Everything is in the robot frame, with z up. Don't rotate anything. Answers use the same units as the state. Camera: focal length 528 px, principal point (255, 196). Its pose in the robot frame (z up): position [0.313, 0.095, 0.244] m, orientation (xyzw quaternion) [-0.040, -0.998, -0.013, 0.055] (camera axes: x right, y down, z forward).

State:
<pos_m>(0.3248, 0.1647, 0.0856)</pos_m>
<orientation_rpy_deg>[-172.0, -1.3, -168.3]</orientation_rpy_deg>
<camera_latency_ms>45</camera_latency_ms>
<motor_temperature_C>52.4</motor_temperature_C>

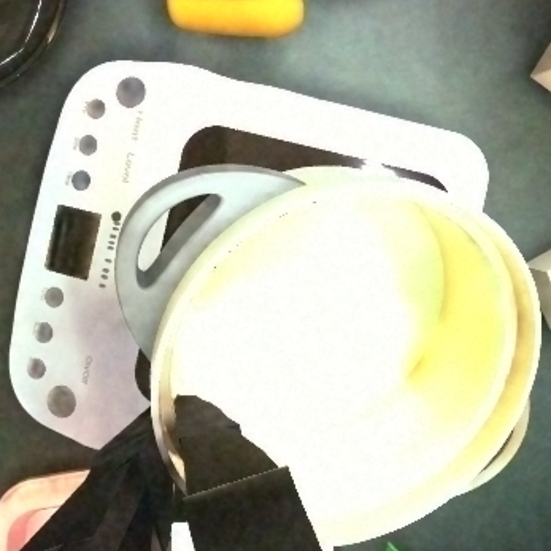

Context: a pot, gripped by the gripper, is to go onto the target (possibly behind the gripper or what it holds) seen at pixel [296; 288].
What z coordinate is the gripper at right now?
0.0856
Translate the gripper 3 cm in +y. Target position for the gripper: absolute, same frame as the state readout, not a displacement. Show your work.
Now at (0.3248, 0.1647, 0.0856)
Move by (0.0000, 0.0300, 0.0000)
x: 0.3248 + 0.0000 = 0.3248
y: 0.1647 + 0.0300 = 0.1947
z: 0.0856 + 0.0000 = 0.0856
=> (0.3248, 0.1947, 0.0856)
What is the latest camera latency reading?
45 ms
